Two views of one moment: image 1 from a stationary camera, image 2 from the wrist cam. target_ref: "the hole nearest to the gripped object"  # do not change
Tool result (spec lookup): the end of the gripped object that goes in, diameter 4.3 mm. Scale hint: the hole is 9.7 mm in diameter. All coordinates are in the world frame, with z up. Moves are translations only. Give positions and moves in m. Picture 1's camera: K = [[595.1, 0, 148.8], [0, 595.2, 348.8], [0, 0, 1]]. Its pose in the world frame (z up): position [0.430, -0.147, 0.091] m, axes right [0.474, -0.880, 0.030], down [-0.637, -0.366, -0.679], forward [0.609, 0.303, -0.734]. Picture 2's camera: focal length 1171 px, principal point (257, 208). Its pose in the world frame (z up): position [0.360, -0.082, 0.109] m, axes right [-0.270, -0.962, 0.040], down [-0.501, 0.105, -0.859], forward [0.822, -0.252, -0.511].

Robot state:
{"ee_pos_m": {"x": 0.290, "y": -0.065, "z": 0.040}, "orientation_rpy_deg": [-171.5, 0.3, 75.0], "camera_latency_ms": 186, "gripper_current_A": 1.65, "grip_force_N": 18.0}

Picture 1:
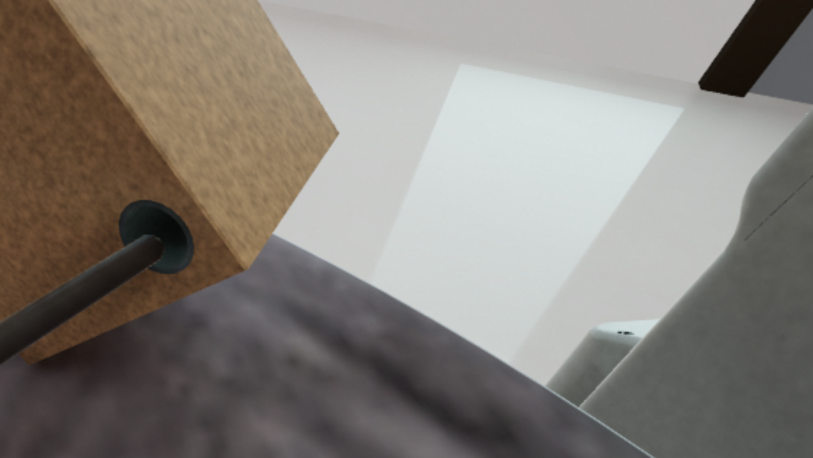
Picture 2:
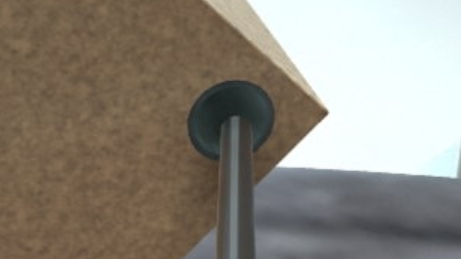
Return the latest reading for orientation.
[-171.5, 0.3, 75.0]
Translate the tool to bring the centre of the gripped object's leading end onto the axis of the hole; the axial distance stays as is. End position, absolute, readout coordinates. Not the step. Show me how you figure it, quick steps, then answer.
Now at {"x": 0.290, "y": -0.065, "z": 0.040}
Move by {"x": 0.000, "y": 0.001, "z": 0.000}
x: 0.290 + 0.000 = 0.290
y: -0.065 + 0.001 = -0.064
z: 0.040 + 0.000 = 0.040
Answer: {"x": 0.290, "y": -0.064, "z": 0.040}
